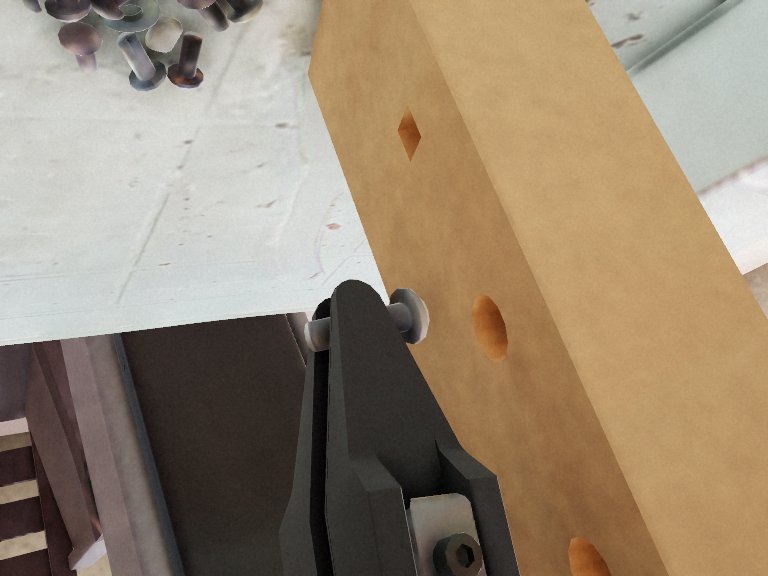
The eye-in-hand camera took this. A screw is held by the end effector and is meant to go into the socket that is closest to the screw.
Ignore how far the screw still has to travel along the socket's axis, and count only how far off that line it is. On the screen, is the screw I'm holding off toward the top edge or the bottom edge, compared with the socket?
top
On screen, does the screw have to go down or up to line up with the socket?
Down
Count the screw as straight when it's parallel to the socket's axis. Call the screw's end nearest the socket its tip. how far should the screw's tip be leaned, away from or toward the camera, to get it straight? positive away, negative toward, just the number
-13°
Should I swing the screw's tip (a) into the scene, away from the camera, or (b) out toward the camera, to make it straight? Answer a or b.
b
